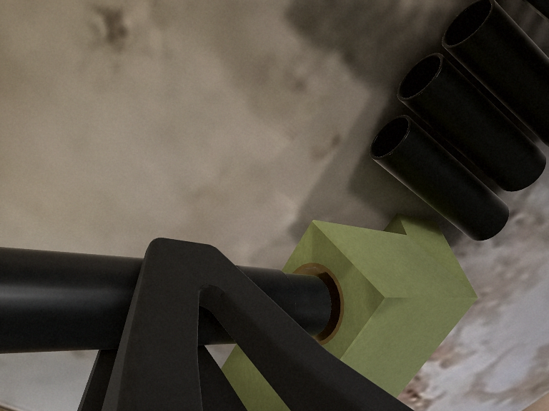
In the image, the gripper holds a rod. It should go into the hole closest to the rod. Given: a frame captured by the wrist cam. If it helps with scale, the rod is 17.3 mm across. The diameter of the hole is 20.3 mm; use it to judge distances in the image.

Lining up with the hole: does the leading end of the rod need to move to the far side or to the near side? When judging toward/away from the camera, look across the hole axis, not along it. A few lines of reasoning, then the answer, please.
Leading end at (309, 305), hole at (311, 304)
Gap along the axis ≈ 7.8 mm
Pushed straight in, it lands at (329, 305)
Its miss has a component of 18.3 px to the near side
Scale that way ≈ 2.8 px/mm
Offset = 18.3 / 2.8 = 6.5 mm
Answer: Far side
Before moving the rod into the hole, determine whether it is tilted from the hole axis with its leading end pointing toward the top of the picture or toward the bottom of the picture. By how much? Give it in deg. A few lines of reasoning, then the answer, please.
Leading end at (309, 305)
50 mm back along its center line: (120, 301)
If it were straight, that would be at (128, 307)
The difference has a component of 6.1 px toward the top of the picture
At about 5.4 px/mm, that's 6.1 / 5.4 = 1.1 mm
Its back end leans asin(1.1 / 50) = 1° that way, so its leading end points toward the bottom of the picture
Answer: Down, 1°
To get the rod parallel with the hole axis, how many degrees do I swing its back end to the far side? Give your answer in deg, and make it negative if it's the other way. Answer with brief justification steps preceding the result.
If it were straight, the rod would be seen about 42° from end-on
It's seen about 47° from end-on
Its back end leans 47 - 42 = 5° to the far side, so its leading end points to the near side
Answer: -5
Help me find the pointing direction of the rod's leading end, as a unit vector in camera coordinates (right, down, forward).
[0.77, 0.14, 0.62]
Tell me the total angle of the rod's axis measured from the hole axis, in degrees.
5°
